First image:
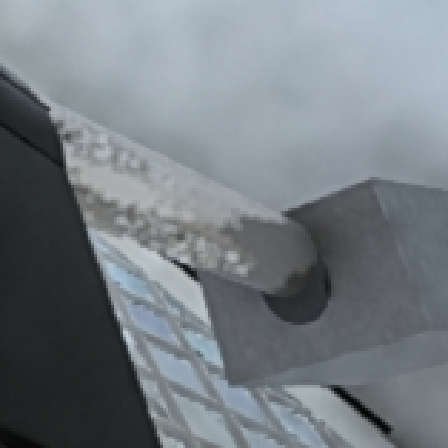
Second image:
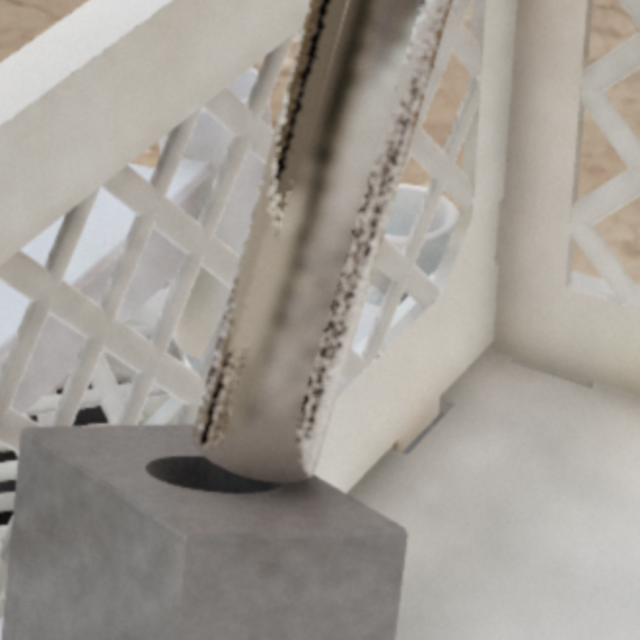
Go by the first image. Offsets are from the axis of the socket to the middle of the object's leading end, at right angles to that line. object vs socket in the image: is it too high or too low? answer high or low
high
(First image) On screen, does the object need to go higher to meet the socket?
No
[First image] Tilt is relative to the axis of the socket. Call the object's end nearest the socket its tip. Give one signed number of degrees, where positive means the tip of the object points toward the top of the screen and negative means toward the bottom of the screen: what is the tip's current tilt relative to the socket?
-7
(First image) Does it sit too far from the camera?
Yes.
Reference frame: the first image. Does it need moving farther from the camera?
No.
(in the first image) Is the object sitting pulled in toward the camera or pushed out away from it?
Pushed out away from the camera, 1.1 mm.
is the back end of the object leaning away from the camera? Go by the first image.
no
